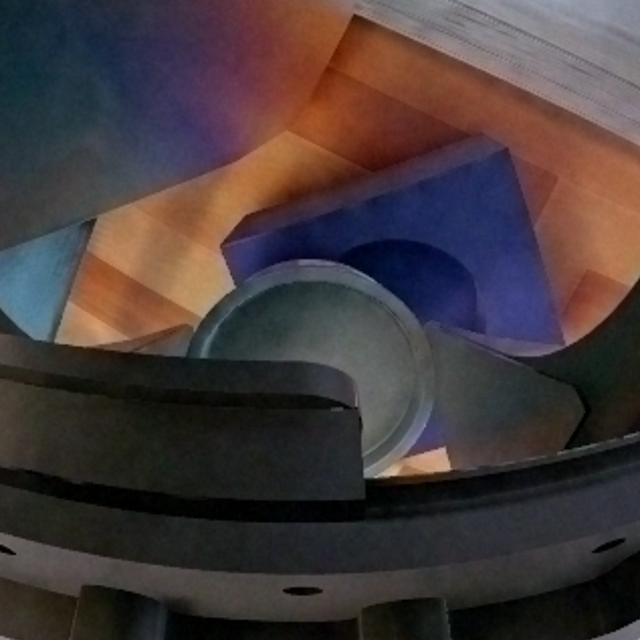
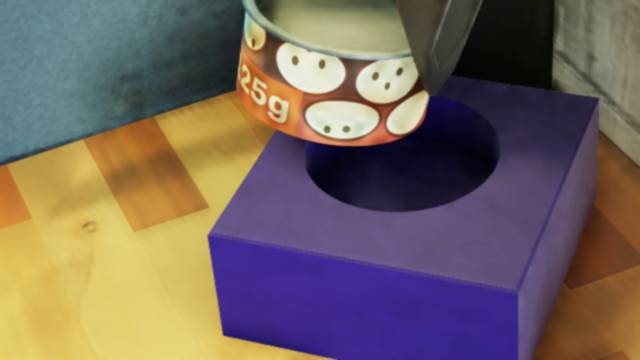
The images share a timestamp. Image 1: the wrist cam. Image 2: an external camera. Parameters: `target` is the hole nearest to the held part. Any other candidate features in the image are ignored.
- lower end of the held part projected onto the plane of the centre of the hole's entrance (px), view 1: (313, 336)
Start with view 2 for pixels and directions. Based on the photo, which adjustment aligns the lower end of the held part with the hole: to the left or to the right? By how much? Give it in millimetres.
right, 21.3 mm
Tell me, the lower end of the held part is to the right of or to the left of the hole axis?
left
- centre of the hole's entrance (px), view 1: (391, 328)
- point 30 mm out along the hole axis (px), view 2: (397, 72)
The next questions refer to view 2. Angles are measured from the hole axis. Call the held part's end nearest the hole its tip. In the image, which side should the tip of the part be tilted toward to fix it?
Right
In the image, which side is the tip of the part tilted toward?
Left
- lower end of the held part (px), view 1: (309, 354)
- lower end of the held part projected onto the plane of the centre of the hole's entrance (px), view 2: (334, 128)
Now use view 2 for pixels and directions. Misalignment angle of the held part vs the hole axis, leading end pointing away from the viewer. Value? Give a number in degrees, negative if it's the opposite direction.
-5
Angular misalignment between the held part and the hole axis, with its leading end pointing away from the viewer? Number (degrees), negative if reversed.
-5
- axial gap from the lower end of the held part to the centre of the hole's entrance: 12.9 mm
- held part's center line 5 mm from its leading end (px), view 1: (309, 358)
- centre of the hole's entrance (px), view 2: (401, 149)
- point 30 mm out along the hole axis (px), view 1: (395, 373)
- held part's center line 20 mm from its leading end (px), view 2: (340, 41)
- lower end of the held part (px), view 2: (331, 96)
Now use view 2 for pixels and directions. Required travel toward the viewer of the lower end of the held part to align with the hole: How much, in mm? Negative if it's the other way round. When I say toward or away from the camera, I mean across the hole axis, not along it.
14.5
